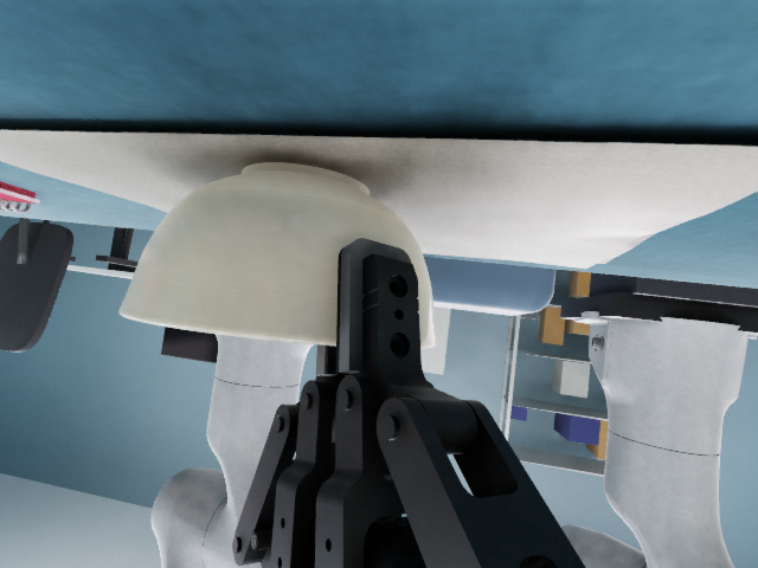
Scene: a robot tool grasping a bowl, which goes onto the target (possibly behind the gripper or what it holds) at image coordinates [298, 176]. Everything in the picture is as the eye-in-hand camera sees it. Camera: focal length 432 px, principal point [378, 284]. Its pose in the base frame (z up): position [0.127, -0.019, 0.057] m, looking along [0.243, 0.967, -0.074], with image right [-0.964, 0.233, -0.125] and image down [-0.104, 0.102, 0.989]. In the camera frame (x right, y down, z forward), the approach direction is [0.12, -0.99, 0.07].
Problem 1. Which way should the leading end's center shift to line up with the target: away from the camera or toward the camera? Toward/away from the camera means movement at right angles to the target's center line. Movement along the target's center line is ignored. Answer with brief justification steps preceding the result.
Leading end at [307, 184], target at [298, 176]
Gap along the axis ≈ 1.2 mm
Pushed straight on, it lands at [307, 182]
Its miss has a component of 3.3 px away from the camera
Scale that way ≈ 0.71 px/mm
Offset = 3.3 / 0.71 = 4.6 mm
Final answer: toward
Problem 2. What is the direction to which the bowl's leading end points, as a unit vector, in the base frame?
[0.01, -0.02, -1.00]
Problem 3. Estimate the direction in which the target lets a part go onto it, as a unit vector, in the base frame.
[0.00, 0.00, -1.00]
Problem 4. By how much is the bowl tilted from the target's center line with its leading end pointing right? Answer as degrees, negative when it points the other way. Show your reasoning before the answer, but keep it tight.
Leading end at [307, 184]
50 mm back along its center line: [291, 307]
If it were straight, that would be at [289, 307]
The difference has a component of 1.9 px right
At about 2.56 px/mm, that's 1.9 / 2.56 = 0.7 mm
Its tail end leans asin(0.7 / 50) = 1° that way, so its leading end points left
Final answer: -1
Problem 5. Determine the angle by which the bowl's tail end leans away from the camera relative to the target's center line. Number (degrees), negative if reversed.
+1
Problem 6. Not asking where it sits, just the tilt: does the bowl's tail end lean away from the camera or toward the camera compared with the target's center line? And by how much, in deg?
away, 1°
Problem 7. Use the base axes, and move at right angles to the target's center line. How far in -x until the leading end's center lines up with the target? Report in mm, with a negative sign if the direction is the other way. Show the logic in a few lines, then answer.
Move right ≈ -4.0 mm, along [-0.90, 0.44, 0.00]
Move away from the camera ≈ -4.7 mm, along [0.44, 0.90, 0.00]
x: -4.0 × -0.9 + -4.7 × 0.44 = 1.5 mm
Final answer: -1.5
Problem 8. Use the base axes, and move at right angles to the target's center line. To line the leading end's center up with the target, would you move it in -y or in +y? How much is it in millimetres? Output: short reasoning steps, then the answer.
Move right ≈ -4.0 mm, along [-0.90, 0.44, 0.00]
Move away from the camera ≈ -4.7 mm, along [0.44, 0.90, 0.00]
y: -4.0 × 0.44 + -4.7 × 0.9 = -6.0 mm
Final answer: -y, 6.0 mm
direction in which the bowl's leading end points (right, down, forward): [0.11, -0.99, 0.06]
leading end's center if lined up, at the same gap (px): [297, 179]
